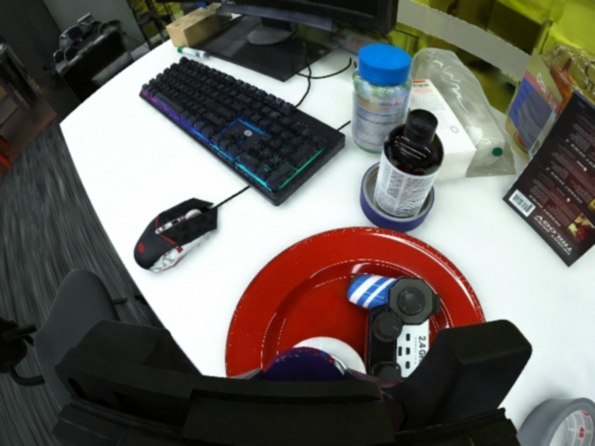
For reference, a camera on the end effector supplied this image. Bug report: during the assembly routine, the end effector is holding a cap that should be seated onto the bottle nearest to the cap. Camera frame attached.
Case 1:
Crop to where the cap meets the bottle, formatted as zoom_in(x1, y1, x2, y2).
zoom_in(240, 256, 430, 446)
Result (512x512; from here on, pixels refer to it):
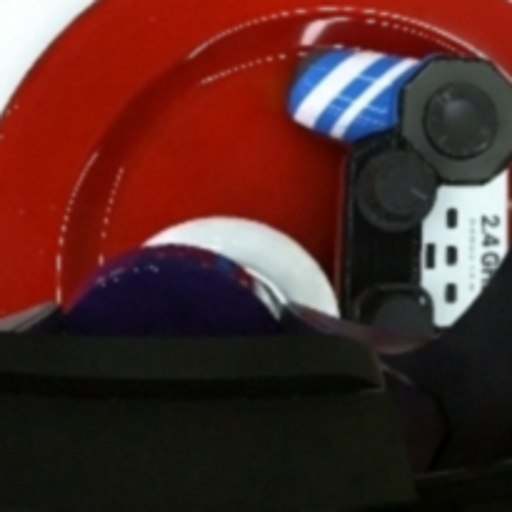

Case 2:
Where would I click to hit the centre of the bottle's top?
[215, 339]

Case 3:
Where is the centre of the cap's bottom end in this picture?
[169, 346]

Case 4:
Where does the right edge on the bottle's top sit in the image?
[303, 336]

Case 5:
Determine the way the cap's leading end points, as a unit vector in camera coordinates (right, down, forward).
[0.02, 0.18, 0.98]

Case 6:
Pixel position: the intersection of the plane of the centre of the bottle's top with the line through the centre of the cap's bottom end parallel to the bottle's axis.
[175, 342]
